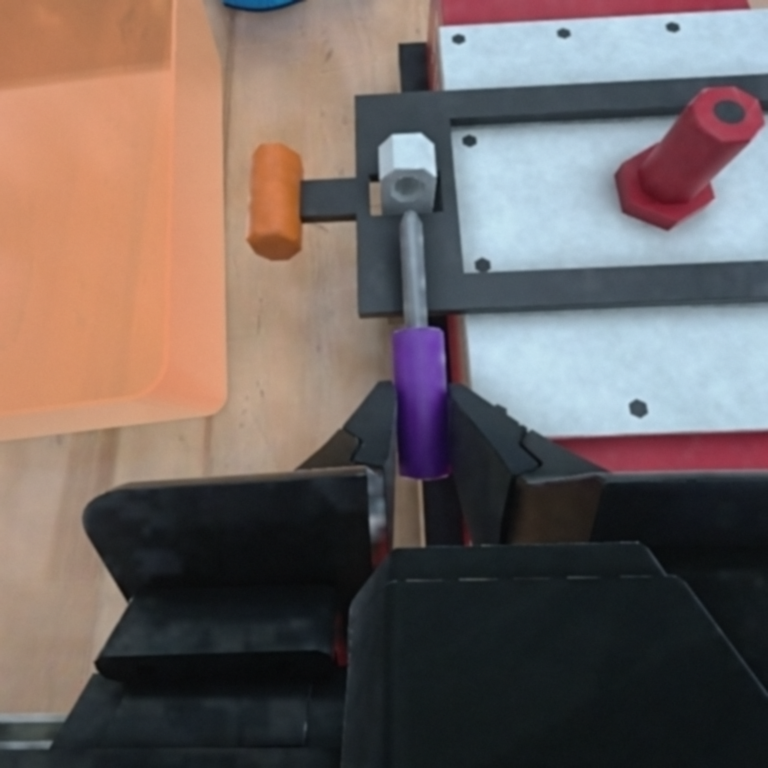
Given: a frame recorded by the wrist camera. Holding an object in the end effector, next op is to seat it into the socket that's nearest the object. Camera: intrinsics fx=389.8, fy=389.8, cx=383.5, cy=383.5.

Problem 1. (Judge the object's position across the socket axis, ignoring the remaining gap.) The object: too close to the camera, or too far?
Too close
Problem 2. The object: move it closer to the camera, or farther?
Farther
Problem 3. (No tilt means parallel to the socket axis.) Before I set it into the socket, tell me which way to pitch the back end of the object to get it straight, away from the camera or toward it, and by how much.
Toward the camera by 11.4°
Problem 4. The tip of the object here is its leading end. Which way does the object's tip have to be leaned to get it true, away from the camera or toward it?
Away
